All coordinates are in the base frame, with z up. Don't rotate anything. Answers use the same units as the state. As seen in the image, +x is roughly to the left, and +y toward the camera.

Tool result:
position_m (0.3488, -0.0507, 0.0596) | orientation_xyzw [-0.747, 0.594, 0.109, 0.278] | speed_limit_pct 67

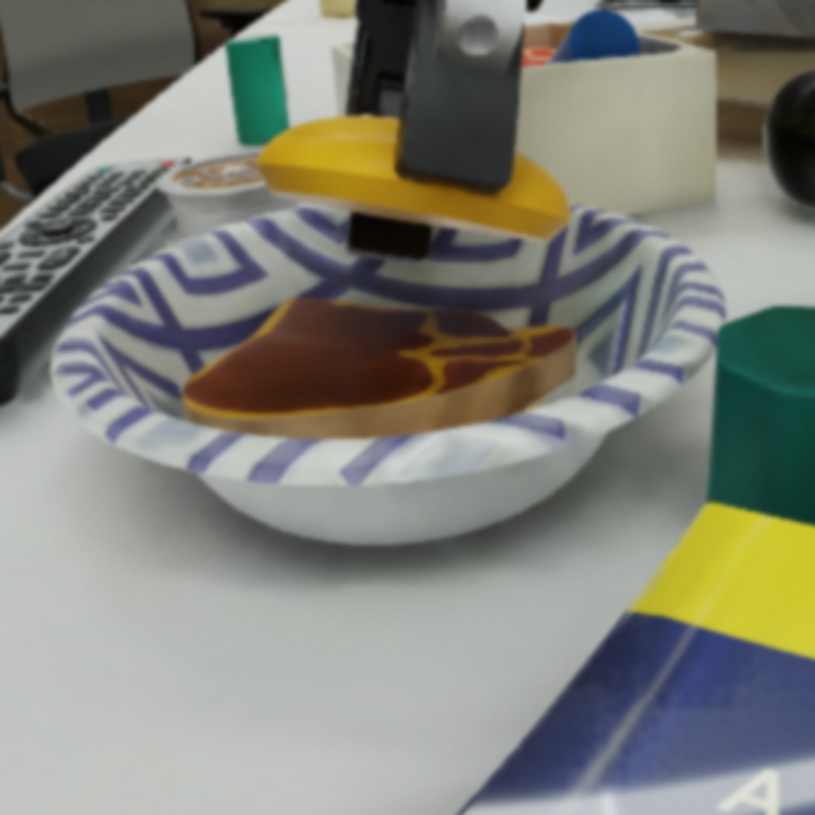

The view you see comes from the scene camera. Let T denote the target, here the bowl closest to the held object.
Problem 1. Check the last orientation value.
[-0.747, 0.594, 0.109, 0.278]
